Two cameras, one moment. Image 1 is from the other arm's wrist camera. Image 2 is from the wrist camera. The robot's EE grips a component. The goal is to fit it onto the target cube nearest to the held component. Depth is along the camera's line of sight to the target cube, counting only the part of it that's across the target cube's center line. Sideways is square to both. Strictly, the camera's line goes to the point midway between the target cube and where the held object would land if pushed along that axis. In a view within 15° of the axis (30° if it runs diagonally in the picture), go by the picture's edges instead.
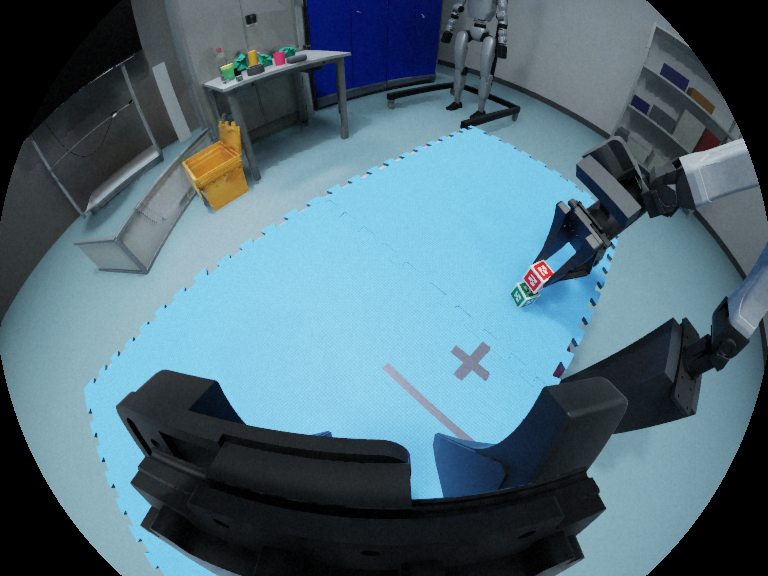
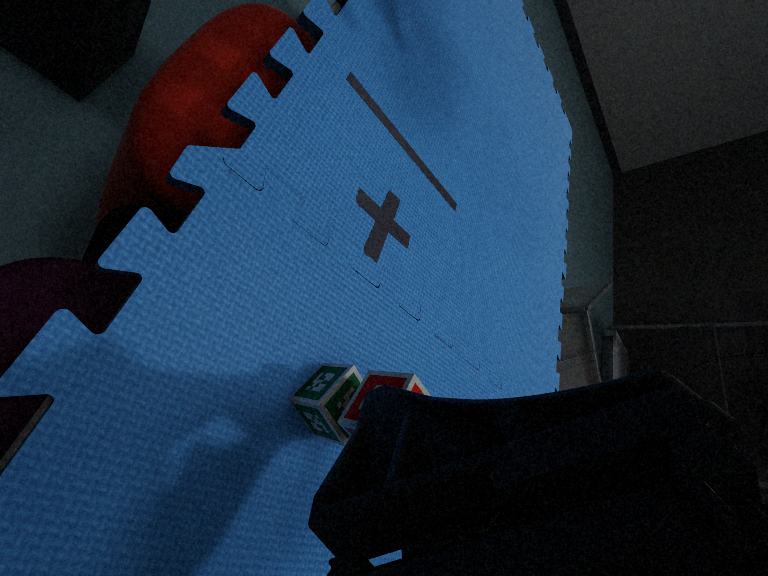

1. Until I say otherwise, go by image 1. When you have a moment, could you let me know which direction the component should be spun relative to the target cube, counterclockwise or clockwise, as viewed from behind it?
Clockwise
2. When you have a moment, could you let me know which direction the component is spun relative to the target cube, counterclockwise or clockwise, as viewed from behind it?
Counterclockwise
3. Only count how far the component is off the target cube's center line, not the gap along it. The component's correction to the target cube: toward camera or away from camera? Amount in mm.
Toward camera, 2.3 mm.
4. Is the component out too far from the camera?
Yes
